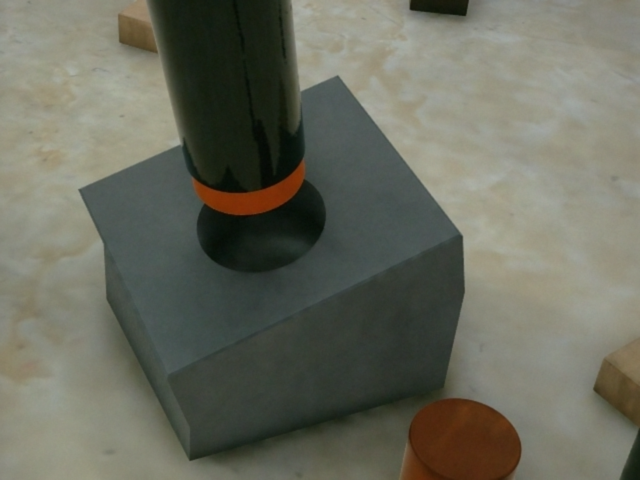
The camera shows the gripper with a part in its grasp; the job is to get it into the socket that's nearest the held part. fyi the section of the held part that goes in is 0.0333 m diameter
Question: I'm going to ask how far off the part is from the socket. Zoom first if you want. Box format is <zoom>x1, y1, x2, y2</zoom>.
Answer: <zoom>100, 0, 460, 360</zoom>
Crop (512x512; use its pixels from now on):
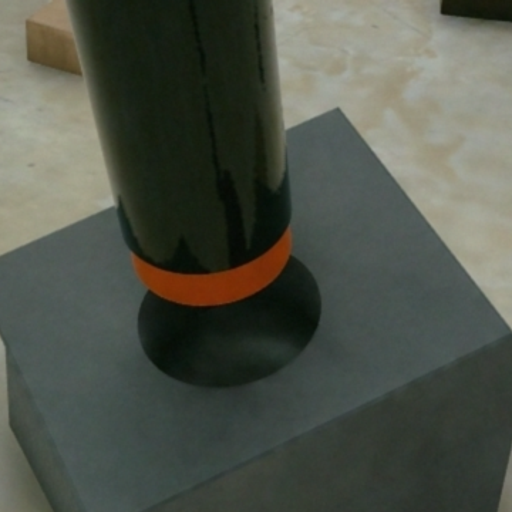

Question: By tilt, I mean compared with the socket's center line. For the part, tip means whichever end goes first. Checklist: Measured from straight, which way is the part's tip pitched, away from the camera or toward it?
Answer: The tip is pitched 4° toward the camera.

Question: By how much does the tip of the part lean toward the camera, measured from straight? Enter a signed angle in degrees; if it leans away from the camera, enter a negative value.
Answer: 4°

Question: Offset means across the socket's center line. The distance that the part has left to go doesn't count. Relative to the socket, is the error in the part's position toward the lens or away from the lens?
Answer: Away from the lens

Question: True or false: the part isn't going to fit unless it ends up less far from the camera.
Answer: True

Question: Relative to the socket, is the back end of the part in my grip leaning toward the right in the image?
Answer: Yes
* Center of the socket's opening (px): (228, 312)
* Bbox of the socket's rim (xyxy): [138, 242, 321, 387]
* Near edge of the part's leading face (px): (227, 306)
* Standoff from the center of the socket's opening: 12.1 mm
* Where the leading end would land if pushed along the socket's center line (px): (223, 291)
